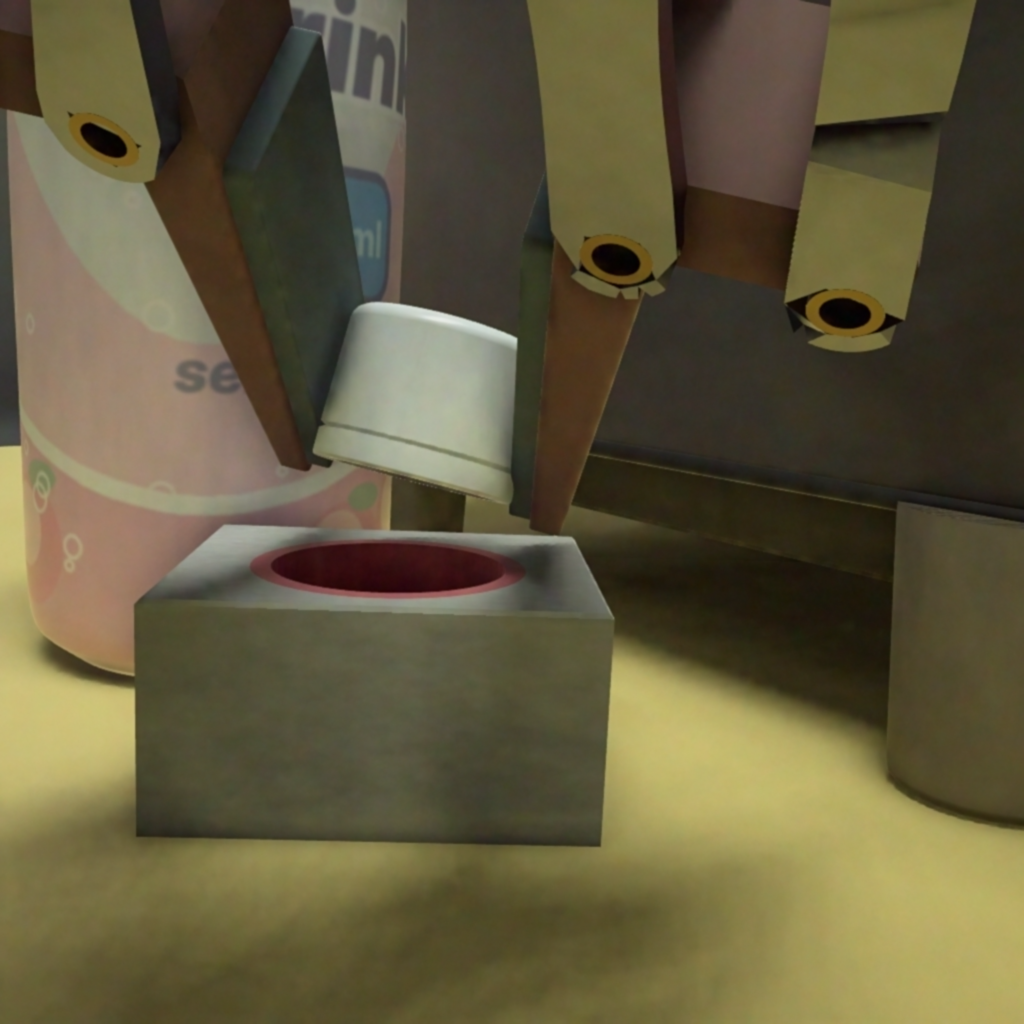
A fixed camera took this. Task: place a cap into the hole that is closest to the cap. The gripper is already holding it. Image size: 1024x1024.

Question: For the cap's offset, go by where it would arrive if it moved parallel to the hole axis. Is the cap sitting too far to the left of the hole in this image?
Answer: No
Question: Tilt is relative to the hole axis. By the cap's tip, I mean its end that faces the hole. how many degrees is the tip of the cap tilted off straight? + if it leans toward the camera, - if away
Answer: +9°
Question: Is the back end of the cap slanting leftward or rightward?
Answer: It slants rightward.
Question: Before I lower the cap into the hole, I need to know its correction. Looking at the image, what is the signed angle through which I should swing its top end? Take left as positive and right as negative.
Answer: 13°
